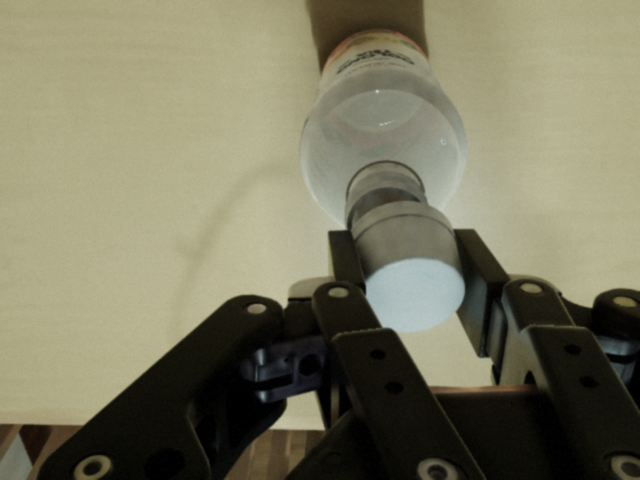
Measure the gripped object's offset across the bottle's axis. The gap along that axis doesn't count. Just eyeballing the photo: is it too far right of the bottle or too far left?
It's too far right.

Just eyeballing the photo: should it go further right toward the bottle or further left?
It should go further left.

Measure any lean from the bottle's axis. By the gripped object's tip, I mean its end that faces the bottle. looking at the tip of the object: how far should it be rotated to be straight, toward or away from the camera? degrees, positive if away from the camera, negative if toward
+12°

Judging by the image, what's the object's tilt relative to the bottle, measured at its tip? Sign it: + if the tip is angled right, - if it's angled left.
-4°

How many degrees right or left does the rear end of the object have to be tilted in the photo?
4° left.

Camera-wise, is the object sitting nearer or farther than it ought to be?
farther

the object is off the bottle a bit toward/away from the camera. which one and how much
away, 5.1 mm

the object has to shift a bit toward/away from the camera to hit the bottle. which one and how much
toward, 5.1 mm
